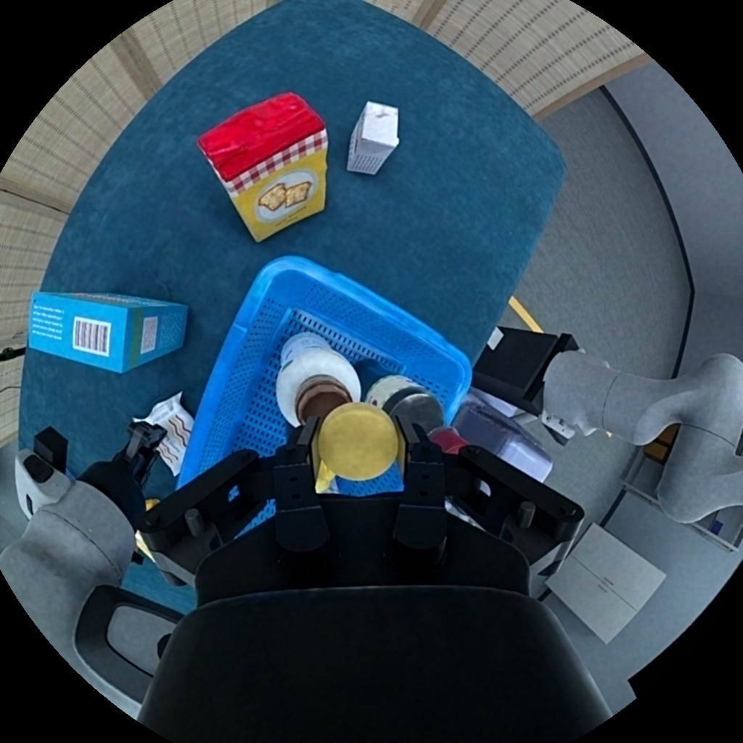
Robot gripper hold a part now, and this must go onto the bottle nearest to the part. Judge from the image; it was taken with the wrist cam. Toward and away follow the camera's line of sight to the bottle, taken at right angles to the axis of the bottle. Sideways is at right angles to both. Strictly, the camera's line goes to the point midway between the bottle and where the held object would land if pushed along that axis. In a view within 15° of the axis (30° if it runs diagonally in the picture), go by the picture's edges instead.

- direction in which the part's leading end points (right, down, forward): [-0.04, -0.21, 0.98]
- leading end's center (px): [358, 436]
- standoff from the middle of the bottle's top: 27 mm
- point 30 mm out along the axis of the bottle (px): [335, 436]
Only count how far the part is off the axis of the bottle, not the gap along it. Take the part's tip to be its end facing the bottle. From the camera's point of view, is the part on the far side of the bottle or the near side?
The far side
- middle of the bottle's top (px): [327, 415]
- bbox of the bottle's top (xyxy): [299, 389, 354, 441]
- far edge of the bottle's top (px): [338, 438]
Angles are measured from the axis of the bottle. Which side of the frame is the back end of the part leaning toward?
Left
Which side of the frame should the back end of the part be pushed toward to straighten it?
Right
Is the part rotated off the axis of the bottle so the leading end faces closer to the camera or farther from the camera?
farther
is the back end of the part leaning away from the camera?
no
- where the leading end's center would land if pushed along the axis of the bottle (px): [348, 418]
